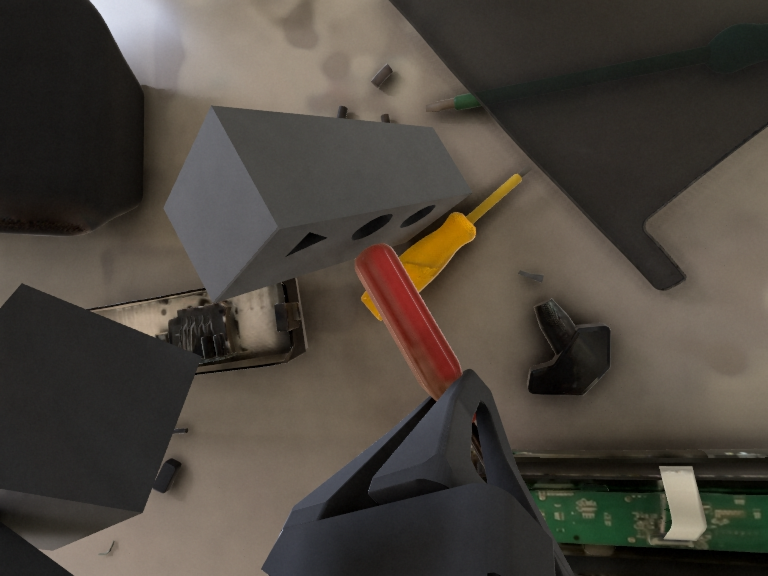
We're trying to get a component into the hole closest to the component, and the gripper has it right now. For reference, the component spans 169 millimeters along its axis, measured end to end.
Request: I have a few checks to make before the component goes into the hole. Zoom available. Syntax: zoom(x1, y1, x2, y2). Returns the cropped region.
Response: zoom(290, 200, 490, 400)
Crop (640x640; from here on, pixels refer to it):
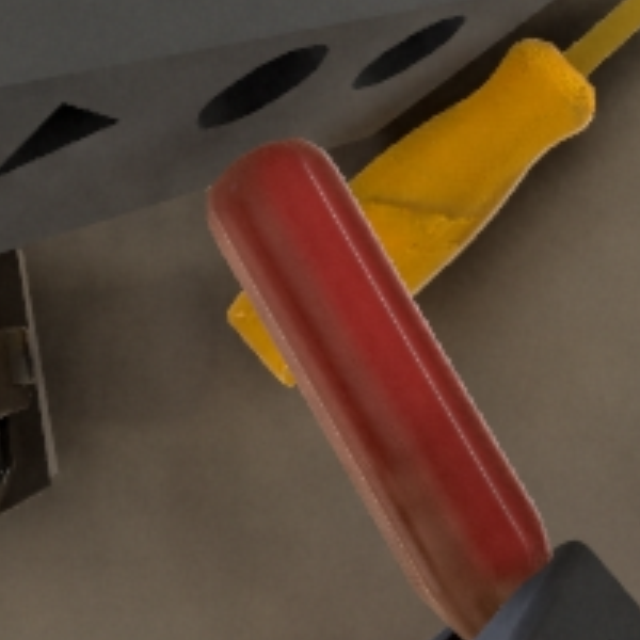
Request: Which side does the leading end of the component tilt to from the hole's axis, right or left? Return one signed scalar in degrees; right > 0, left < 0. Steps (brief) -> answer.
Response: Leading end at (248, 154)
50 mm back along its center line: (449, 502)
If it were straight, that would be at (447, 503)
The difference has a component of 2.7 px right
At about 8.14 px/mm, that's 2.7 / 8.14 = 0.3 mm
Its tail end leans asin(0.3 / 50) = 0° that way
So: 0
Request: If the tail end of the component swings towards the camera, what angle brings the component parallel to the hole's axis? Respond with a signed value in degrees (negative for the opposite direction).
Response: -1
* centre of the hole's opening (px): (262, 87)
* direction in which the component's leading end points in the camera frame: [-0.50, -0.86, 0.10]
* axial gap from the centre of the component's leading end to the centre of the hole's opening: 5.8 mm
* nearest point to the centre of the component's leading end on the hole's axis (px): (285, 127)
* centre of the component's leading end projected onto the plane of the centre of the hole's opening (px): (226, 115)
